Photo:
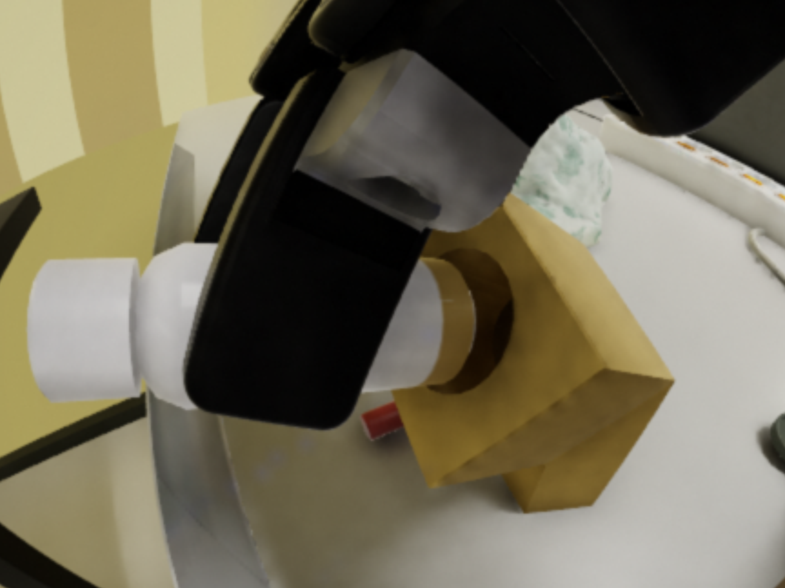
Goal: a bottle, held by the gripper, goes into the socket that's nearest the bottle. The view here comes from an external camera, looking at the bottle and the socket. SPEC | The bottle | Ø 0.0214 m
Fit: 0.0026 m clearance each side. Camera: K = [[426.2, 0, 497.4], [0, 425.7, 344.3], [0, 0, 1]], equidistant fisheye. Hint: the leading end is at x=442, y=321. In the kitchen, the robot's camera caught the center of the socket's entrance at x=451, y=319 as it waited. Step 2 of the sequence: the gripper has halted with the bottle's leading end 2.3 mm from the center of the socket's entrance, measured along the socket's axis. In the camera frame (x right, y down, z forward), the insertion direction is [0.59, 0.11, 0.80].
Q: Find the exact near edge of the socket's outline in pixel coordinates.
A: x=511, y=333
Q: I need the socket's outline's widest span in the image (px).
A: 150 px
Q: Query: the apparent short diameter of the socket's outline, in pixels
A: 109 px
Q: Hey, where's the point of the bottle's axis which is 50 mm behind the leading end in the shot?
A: x=132, y=328
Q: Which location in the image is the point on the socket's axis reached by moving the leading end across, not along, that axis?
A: x=442, y=317
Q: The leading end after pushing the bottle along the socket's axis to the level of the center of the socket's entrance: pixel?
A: x=451, y=323
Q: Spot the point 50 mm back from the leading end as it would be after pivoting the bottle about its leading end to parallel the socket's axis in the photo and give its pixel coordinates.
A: x=138, y=255
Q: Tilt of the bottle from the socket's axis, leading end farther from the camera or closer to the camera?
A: closer
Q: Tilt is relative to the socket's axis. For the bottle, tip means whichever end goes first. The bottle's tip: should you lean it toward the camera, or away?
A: away
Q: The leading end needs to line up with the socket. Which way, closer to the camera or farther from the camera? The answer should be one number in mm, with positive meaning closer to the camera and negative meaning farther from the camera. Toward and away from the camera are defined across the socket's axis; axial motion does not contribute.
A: -0.2
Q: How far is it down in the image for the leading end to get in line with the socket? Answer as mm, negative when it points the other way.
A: -0.7
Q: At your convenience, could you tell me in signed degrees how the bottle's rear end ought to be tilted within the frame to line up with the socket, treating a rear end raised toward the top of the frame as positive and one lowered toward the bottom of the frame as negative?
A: +10°
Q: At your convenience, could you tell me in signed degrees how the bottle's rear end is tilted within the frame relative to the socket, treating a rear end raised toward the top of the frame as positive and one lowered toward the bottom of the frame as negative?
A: -10°
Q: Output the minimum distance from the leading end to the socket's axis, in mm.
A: 0.7 mm
